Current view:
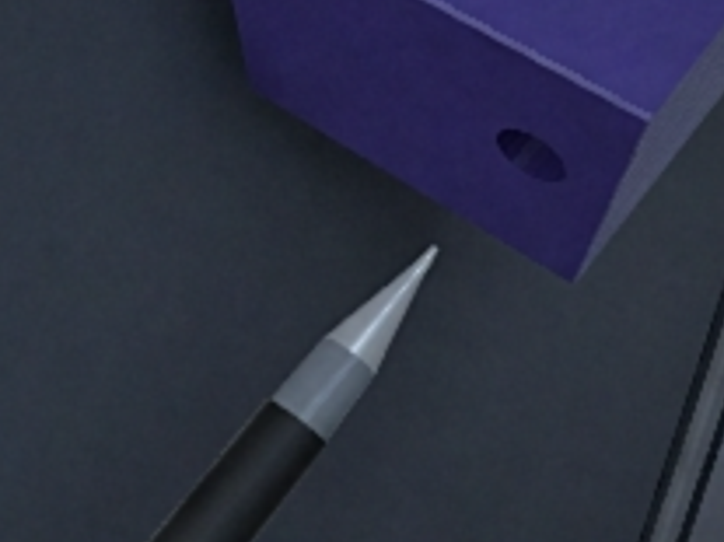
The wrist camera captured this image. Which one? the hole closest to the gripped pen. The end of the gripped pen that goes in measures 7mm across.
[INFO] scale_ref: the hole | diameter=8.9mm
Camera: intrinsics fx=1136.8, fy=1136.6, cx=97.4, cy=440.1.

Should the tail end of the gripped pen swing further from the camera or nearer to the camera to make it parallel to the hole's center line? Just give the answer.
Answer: Nearer
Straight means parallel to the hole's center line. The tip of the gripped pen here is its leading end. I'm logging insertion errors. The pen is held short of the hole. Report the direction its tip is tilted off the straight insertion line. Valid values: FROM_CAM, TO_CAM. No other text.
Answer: TO_CAM
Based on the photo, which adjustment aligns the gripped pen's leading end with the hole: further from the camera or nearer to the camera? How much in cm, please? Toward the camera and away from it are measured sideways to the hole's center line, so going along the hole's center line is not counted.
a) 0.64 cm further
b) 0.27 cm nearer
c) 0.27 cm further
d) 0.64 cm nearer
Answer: a
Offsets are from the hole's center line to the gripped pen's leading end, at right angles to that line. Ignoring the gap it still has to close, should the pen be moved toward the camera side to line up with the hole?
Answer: No
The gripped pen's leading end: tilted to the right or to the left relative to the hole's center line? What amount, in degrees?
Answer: 0°
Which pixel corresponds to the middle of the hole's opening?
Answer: (530, 155)
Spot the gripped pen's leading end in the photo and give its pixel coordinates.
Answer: (435, 248)
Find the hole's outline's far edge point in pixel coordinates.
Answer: (519, 169)
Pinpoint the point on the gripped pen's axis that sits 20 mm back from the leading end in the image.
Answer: (319, 393)
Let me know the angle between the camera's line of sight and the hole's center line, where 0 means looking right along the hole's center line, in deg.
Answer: 65°
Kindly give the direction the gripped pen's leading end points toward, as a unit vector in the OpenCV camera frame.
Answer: [0.62, -0.78, -0.01]
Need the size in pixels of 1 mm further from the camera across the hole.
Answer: 4.0
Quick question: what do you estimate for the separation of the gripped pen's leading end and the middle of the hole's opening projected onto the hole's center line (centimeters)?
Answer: 1.72 cm
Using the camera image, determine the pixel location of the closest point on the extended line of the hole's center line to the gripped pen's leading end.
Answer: (438, 273)
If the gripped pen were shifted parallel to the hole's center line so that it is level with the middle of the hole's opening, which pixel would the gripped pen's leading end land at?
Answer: (532, 124)
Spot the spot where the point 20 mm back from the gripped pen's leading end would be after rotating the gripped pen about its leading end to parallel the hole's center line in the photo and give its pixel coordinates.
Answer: (321, 393)
